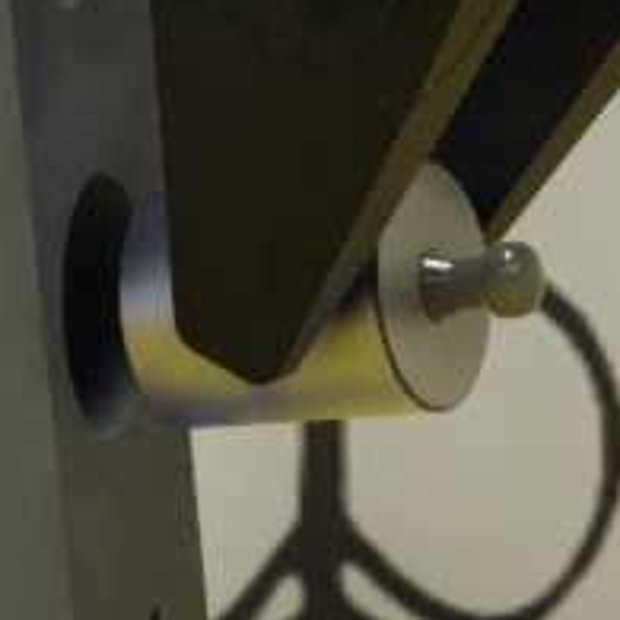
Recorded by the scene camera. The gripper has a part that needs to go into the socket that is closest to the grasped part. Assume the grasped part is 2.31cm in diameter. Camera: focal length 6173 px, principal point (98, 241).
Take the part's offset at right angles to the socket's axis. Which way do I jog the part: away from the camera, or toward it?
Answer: away
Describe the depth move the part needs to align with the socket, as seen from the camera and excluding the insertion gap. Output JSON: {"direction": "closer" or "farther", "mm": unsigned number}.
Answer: {"direction": "farther", "mm": 1.5}
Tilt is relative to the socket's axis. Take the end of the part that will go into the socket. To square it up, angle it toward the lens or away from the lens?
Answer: Toward the lens
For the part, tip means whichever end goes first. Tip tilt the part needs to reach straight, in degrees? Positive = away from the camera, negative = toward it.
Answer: -11°
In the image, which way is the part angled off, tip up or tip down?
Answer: Tip down
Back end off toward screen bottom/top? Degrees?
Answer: Toward screen top, 3°
